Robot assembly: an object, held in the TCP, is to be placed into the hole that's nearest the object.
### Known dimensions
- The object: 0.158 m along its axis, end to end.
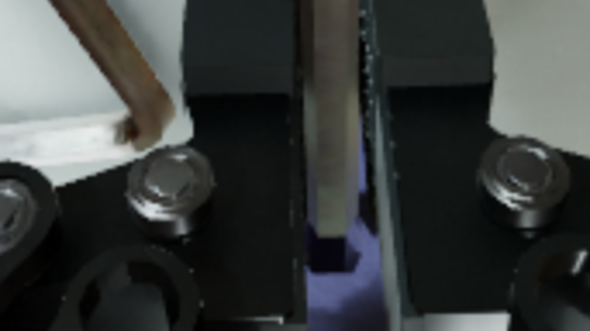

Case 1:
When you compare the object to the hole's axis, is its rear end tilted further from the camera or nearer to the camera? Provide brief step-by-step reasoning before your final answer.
If it were straight, the object would be seen about 24° from end-on
It's seen about 31° from end-on
Its rear end leans 31 - 24 = 7° further from the camera, so its leading end points nearer to the camera
So: further
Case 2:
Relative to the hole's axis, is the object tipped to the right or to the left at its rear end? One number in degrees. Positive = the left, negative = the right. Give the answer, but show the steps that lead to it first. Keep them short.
Leading end at [331, 217]
20 mm back along its center line: [329, 90]
If it were straight, that would be at [335, 114]
The difference has a component of 7.2 px to the left
At about 11.87 px/mm, that's 7.2 / 11.87 = 0.6 mm
Its rear end leans asin(0.6 / 20) = 2° that way, so its leading end points to the right
So: 2
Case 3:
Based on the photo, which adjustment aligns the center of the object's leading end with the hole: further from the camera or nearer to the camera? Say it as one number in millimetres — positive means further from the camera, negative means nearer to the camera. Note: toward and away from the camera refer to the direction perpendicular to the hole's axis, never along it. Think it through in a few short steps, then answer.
Leading end at [331, 217], hole at [330, 236]
Gap along the axis ≈ 4.3 mm
Pushed straight in, it lands at [330, 235]
Its miss has a component of 0.5 px further from the camera
Scale that way ≈ 9.79 px/mm
Offset = 0.5 / 9.79 = 0.1 mm
So: -0.1
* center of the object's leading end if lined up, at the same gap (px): [331, 217]
